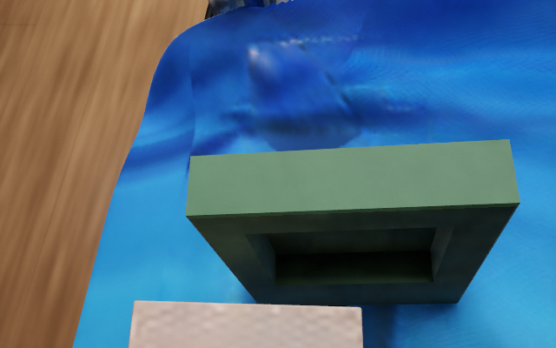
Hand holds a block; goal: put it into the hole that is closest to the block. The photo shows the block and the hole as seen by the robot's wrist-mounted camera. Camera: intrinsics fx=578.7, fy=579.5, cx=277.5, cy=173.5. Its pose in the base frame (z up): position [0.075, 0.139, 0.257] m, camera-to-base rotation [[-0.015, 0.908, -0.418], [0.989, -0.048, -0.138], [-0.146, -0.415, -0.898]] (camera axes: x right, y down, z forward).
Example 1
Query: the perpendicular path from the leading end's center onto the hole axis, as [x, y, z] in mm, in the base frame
[0.0, 31.1, -12.5]
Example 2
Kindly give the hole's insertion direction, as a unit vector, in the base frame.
[-1.00, 0.00, 0.00]
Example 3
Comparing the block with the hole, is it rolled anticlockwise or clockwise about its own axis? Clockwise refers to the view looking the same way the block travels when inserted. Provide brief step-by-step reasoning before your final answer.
Across its leading end, its midline runs from (149, 320) to (342, 326)
Matched to the hole, that would run from (154, 324) to (344, 323)
So it's rolled about 12° clockwise
So: Clockwise
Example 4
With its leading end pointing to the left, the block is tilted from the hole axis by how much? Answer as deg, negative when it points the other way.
0
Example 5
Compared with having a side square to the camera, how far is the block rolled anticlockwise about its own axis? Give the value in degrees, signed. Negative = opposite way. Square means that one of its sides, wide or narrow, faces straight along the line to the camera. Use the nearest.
0
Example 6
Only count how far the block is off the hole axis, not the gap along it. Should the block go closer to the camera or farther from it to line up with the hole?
Farther
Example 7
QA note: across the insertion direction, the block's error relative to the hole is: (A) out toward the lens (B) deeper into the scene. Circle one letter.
A
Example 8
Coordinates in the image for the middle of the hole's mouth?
(350, 261)
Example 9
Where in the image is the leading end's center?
(247, 323)
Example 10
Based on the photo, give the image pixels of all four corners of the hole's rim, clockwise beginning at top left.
(243, 233), (454, 226), (433, 282), (275, 285)
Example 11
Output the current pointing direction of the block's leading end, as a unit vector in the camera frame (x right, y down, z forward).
[0.02, -0.91, 0.41]
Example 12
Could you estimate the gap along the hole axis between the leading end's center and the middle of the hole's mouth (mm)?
22.1
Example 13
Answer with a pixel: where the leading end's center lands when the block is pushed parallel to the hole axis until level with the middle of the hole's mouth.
(249, 252)
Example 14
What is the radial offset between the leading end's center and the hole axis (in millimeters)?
33.5
